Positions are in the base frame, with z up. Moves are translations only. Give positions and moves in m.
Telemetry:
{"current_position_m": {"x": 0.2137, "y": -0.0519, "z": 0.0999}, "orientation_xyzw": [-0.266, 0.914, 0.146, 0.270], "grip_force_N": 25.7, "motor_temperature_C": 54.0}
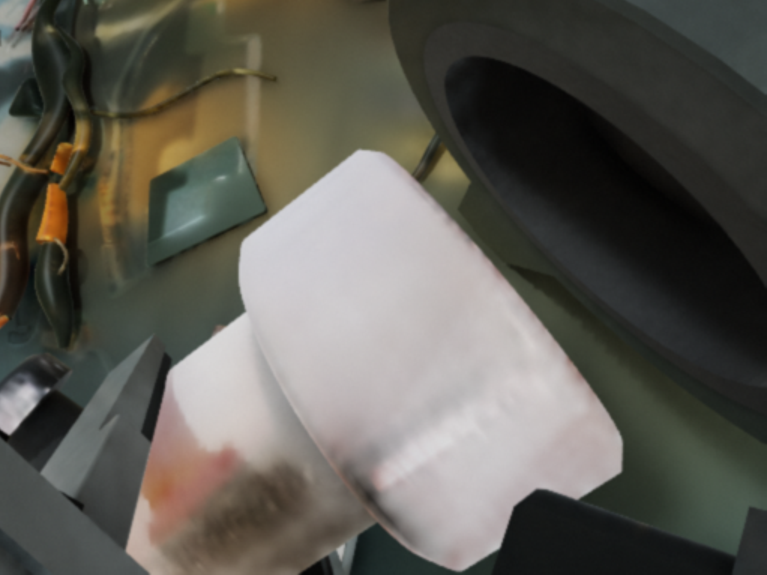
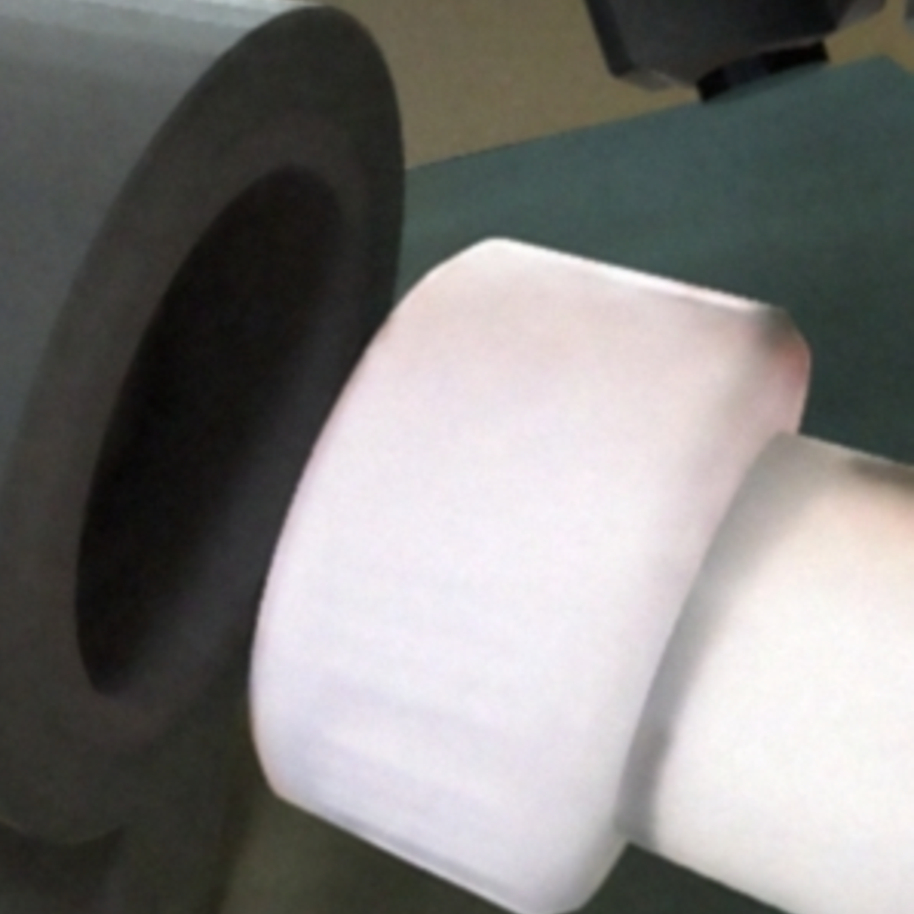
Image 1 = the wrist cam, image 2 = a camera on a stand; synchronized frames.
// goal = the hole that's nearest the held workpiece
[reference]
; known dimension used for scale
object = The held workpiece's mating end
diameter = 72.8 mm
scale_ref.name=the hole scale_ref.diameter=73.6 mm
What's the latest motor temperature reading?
54.0 C
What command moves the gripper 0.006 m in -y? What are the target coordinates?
{"x": 0.2137, "y": -0.0579, "z": 0.0999}
